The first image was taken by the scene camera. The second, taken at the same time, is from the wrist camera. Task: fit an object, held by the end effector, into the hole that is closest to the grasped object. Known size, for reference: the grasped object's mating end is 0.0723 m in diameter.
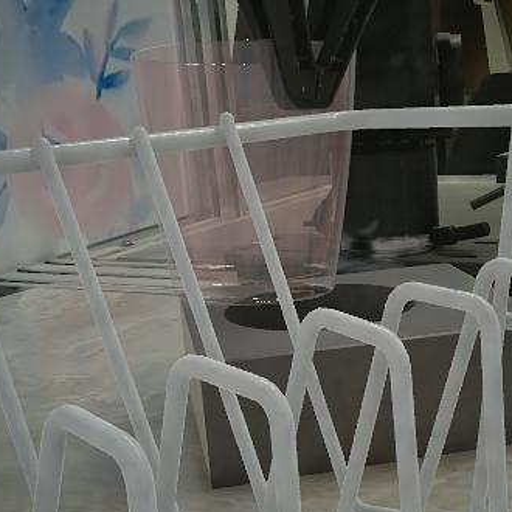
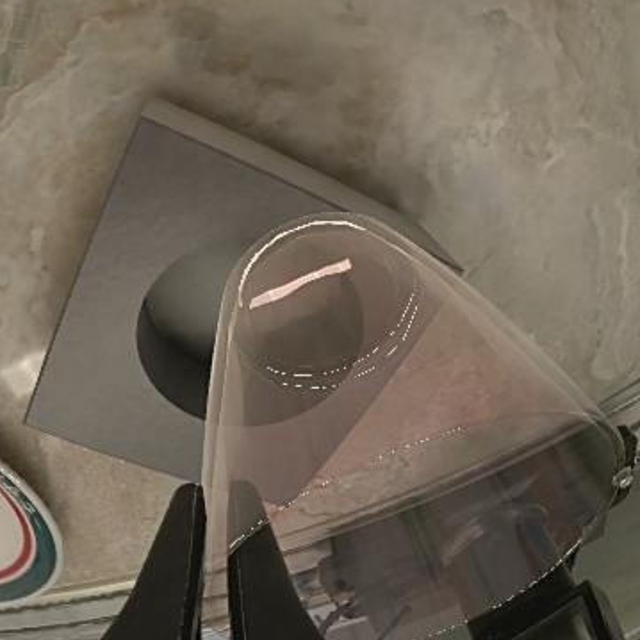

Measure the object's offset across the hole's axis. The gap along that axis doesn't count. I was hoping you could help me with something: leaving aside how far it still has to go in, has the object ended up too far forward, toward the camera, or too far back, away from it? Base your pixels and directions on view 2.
forward
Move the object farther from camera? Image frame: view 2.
Yes
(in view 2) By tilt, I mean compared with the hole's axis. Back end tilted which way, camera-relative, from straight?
Away from the camera.
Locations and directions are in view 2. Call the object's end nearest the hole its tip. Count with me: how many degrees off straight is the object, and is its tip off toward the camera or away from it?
5.0 degrees, toward the camera.
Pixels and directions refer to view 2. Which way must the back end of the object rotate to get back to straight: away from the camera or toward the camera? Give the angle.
Toward the camera, 5.0°
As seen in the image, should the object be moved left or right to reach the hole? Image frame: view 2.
Left
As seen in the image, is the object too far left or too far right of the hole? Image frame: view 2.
Too far right
